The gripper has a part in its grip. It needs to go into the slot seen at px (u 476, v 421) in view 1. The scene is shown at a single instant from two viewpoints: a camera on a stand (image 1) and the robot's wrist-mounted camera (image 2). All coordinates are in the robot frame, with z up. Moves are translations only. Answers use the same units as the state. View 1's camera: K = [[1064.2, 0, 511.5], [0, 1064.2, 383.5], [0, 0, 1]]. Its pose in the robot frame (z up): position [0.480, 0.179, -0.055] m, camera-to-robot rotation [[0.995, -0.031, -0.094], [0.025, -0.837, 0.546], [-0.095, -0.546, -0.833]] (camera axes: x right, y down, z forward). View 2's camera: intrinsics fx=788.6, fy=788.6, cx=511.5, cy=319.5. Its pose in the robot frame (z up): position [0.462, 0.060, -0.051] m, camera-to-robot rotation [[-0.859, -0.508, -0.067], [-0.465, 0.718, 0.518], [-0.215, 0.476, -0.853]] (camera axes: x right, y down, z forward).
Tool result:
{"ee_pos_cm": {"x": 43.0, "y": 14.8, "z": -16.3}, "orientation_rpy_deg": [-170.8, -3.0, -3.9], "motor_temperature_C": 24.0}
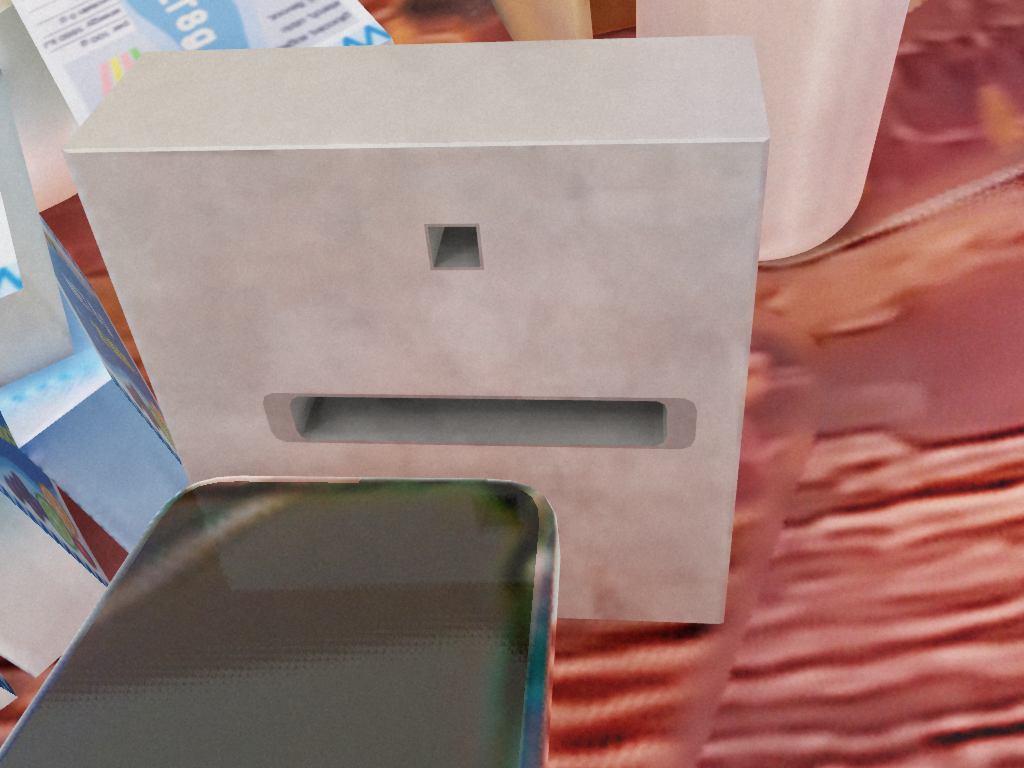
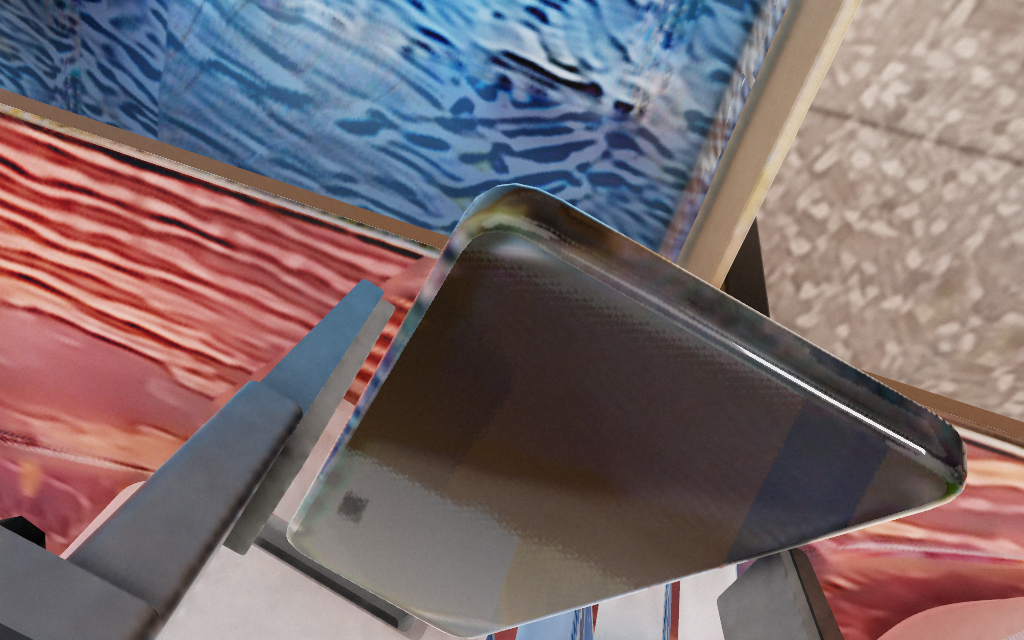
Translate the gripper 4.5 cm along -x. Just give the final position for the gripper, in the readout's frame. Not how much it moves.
{"x": 38.5, "y": 14.8, "z": -16.3}

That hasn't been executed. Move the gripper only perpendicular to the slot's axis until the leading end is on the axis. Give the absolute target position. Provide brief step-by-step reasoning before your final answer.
Now at {"x": 43.0, "y": 14.8, "z": -16.3}
Move by {"x": 1.5, "y": -0.2, "z": -0.4}
x: 43.0 + 1.5 = 44.5
y: 14.8 - 0.2 = 14.6
z: -16.3 - 0.4 = -16.7
Answer: {"x": 44.5, "y": 14.6, "z": -16.7}
